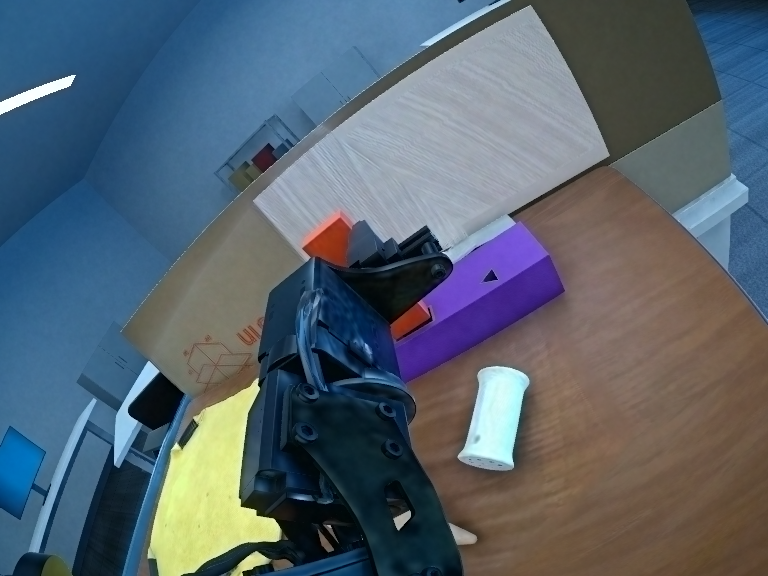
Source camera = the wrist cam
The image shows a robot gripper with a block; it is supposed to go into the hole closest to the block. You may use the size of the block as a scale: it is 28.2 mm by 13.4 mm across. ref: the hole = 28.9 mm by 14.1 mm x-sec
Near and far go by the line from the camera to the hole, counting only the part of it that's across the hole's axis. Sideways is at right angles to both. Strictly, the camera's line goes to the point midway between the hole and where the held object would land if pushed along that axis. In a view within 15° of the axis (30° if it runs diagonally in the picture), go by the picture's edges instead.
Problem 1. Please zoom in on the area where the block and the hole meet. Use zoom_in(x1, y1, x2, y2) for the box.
zoom_in(290, 160, 470, 340)
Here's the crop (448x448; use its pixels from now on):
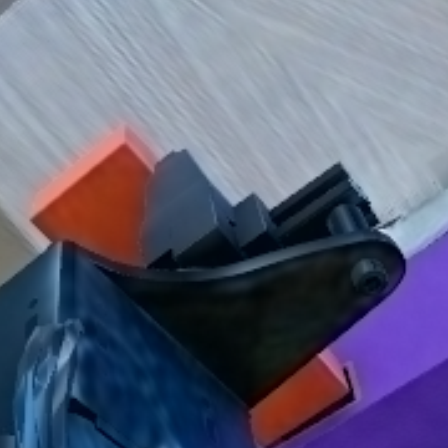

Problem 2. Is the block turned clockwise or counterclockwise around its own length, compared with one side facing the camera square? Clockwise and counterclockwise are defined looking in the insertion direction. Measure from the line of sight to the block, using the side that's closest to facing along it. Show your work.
Across its bottom, its midline runs from [259, 433] to [345, 377]
Square to the camera, that would run from [263, 442] to [340, 369]
So it's rolled about 18° clockwise
Answer: Clockwise

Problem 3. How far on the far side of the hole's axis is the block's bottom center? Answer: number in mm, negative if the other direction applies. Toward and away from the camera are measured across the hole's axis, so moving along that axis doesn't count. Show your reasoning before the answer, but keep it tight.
Bottom at [302, 405], hole at [305, 409]
Gap along the axis ≈ 1.8 mm
Pushed straight in, it lands at [305, 409]
Its miss has a component of 0.2 px towards the camera
Scale that way ≈ 2.31 px/mm
Offset = 0.2 / 2.31 = 0.1 mm
Answer: -0.1

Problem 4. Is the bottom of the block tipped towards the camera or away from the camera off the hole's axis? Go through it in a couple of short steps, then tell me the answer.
If it were straight, the block would be seen about 52° from end-on
It's seen about 55° from end-on
Its tail end leans 55 - 52 = 3° away from the camera, so its bottom points towards the camera
Answer: Towards

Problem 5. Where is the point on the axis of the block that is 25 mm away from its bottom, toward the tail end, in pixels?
[245, 346]

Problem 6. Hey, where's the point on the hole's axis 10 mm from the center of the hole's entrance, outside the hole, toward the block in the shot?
[284, 387]

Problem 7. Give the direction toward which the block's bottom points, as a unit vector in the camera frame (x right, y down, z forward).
[0.61, 0.64, 0.47]
